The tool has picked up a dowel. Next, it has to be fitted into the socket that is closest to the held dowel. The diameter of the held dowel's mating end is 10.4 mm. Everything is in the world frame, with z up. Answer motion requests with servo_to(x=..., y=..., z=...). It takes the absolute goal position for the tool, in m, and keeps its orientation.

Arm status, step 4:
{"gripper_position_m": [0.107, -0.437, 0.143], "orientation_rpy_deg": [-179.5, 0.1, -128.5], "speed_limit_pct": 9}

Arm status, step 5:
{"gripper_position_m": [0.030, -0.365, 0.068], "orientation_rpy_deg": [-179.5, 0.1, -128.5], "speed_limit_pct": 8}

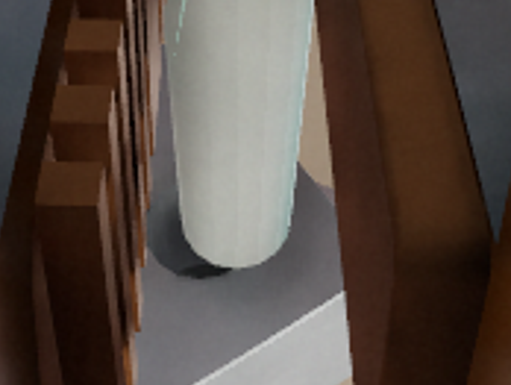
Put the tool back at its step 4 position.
servo_to(x=0.107, y=-0.437, z=0.143)
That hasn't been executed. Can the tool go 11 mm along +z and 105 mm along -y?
servo_to(x=0.030, y=-0.470, z=0.079)
